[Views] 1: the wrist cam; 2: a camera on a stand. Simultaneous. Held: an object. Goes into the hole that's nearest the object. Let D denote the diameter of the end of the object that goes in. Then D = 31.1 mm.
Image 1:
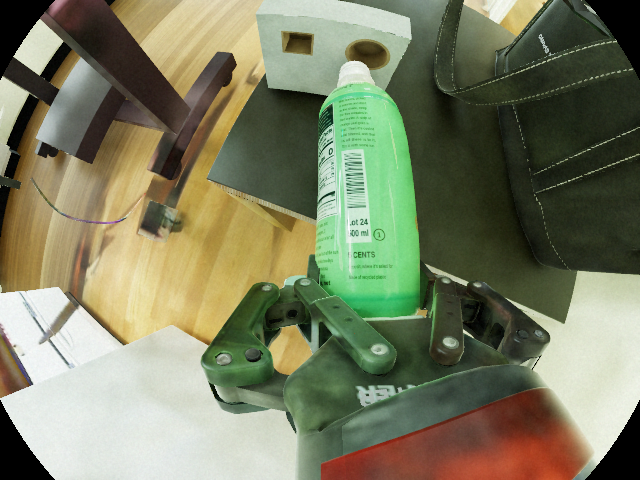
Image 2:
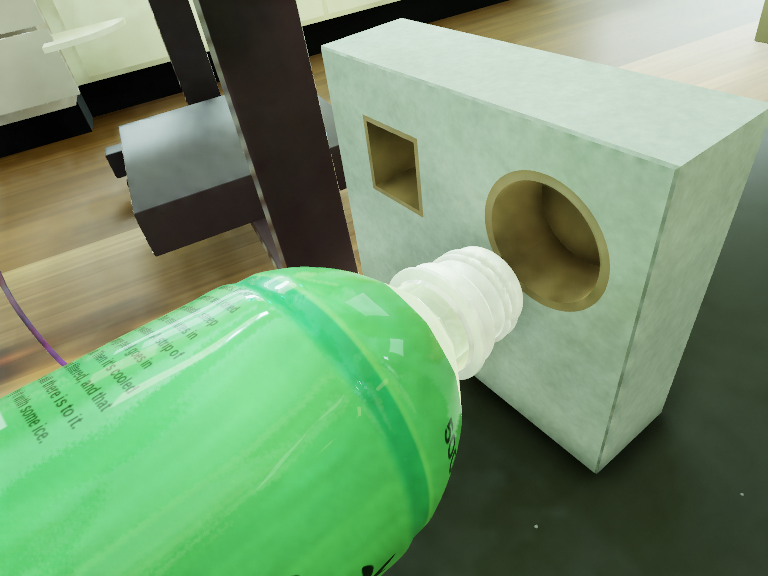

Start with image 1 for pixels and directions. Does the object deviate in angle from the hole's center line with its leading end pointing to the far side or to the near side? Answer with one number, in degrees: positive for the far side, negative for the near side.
6

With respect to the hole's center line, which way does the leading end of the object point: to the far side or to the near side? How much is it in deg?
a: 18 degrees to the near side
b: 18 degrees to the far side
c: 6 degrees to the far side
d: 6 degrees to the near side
c

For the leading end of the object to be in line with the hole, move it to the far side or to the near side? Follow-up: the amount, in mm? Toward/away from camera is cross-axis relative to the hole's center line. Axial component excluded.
12.0 mm to the near side

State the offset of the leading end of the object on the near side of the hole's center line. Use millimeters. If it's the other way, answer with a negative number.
-12.0

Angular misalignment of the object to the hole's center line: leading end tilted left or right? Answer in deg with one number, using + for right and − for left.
-9
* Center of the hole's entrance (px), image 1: x=367, y=55
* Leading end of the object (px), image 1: x=354, y=70
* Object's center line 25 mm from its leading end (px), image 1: x=356, y=88
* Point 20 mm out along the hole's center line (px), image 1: x=366, y=69
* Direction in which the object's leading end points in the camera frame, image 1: [0.01, -0.98, 0.17]
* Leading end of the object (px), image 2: x=484, y=286
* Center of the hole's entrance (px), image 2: x=540, y=243
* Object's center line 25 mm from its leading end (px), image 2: x=426, y=330
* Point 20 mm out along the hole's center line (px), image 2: x=486, y=278
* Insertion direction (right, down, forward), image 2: [0.79, -0.47, 0.40]
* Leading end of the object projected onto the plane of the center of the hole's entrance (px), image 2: x=513, y=267
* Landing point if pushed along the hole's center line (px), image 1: x=355, y=62
